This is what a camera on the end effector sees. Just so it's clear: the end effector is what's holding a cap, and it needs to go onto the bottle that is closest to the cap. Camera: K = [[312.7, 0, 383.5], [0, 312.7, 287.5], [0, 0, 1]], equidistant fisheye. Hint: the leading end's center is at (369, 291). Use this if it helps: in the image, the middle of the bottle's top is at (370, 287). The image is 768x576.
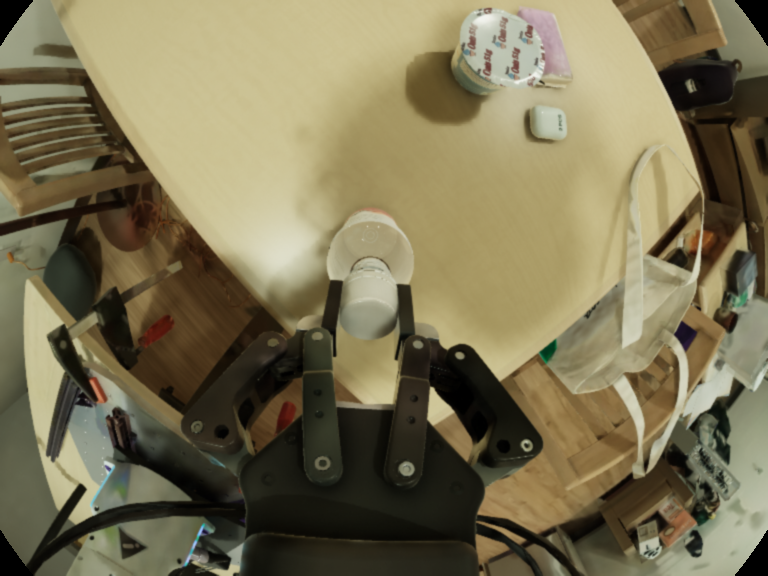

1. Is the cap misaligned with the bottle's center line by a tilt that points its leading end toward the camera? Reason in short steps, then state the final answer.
Leading end at (369, 291)
20 mm back along its center line: (368, 316)
If it were straight, that would be at (369, 305)
The difference has a component of 12.8 px away from the camera
At about 1.84 px/mm, that's 12.8 / 1.84 = 7.0 mm
Its tail end leans asin(7.0 / 20) = 20° that way, so its leading end points toward the camera
=> yes
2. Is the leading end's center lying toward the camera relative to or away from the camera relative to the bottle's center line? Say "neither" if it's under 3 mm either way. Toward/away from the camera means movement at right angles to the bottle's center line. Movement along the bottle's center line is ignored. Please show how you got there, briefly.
Leading end at (369, 291), bottle at (370, 287)
Gap along the axis ≈ 6.8 mm
Pushed straight on, it lands at (369, 288)
Its miss has a component of 1.0 px away from the camera
Scale that way ≈ 1.65 px/mm
Offset = 1.0 / 1.65 = 0.6 mm
=> neither
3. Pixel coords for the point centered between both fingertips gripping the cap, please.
(369, 295)
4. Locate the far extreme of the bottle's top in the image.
(370, 307)
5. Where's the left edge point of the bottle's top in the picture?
(348, 287)
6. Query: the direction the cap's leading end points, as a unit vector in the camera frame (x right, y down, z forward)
[0.00, -0.62, 0.78]
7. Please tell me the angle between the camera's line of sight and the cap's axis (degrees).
39°
